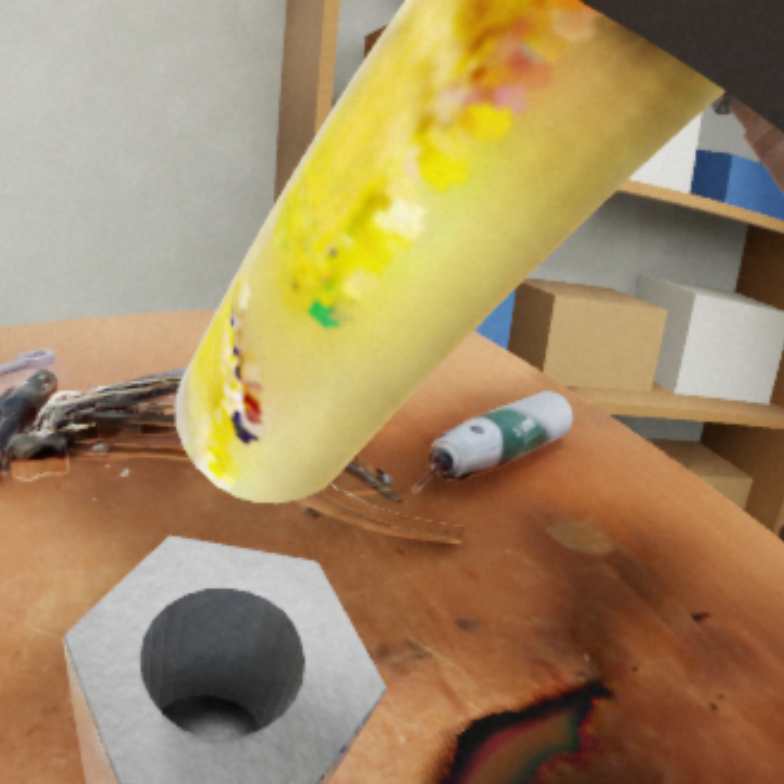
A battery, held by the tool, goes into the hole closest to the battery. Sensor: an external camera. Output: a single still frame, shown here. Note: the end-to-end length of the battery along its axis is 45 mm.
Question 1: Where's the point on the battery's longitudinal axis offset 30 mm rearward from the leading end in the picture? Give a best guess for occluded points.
x=508, y=111

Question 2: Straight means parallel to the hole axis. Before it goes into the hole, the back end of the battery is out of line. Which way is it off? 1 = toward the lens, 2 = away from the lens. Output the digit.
1

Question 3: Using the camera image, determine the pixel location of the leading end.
x=265, y=427

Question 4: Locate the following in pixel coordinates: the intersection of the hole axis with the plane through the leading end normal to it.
x=281, y=440

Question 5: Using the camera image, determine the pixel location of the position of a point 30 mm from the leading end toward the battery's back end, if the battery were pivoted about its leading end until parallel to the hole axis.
x=379, y=30

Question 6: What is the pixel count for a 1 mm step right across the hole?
9.3

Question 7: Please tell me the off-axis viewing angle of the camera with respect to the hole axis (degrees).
30 deg

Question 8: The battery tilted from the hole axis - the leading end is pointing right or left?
Left

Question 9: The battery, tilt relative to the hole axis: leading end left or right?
Left

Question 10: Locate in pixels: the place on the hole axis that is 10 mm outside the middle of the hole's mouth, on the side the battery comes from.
x=238, y=611

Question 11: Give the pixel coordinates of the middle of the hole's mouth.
x=227, y=661

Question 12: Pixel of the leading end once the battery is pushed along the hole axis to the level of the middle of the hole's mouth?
x=216, y=651

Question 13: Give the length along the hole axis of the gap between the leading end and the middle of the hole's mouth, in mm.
33.3 mm

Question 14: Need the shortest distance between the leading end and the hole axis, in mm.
1.7 mm
